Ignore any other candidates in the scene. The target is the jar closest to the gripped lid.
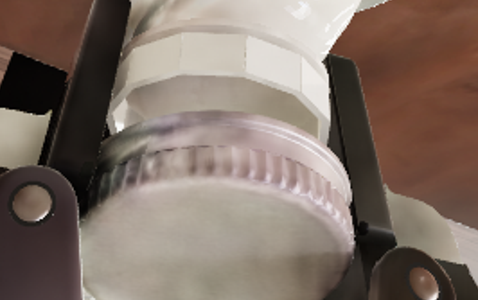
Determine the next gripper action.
Tilt the gripped lid's back end 4 degrees left and 9 degrees away from the camera, pivoting on its leading end. Move the gripped lid 2 mm toward the camera. Then slide it straight on.
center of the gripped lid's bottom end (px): [211, 198]
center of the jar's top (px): [217, 131]
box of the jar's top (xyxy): [105, 69, 330, 181]
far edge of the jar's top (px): [213, 180]
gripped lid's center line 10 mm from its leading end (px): [210, 263]
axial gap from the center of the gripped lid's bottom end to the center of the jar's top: 10 mm
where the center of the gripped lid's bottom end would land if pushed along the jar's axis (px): [216, 137]
